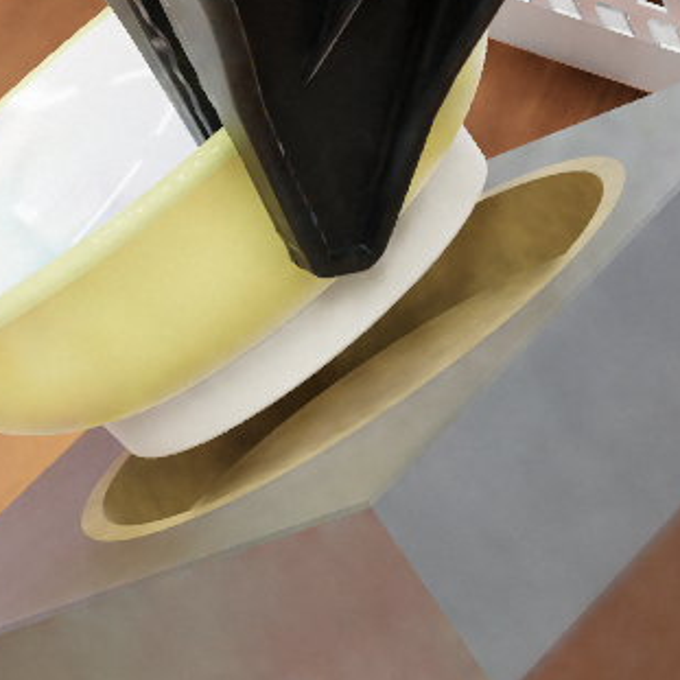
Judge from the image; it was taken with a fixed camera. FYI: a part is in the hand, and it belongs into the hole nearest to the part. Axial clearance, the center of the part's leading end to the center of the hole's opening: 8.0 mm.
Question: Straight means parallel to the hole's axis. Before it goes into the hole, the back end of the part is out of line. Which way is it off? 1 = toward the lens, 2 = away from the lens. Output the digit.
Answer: 1
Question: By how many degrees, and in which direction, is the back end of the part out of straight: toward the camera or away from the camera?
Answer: 3°, toward the camera
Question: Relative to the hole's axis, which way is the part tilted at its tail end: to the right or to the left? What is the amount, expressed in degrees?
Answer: left, 6 degrees
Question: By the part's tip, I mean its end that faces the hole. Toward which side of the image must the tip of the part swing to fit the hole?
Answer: Left
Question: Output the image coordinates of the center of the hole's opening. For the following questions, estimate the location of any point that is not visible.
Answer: [351, 346]
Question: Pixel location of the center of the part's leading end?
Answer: [308, 304]
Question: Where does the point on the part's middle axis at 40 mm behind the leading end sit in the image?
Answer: [137, 102]
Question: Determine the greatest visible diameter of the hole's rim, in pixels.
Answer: 598 px
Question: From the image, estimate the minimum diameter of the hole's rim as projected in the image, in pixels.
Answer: 128 px
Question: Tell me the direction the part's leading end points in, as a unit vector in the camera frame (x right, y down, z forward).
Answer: [0.63, 0.75, 0.21]
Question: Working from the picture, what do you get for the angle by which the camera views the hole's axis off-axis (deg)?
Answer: 78 degrees
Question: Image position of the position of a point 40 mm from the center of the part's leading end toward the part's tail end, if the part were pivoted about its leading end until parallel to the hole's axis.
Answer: [157, 84]
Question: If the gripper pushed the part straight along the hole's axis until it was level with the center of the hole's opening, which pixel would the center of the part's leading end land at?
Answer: [337, 348]
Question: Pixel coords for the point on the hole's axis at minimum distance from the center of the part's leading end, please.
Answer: [321, 302]
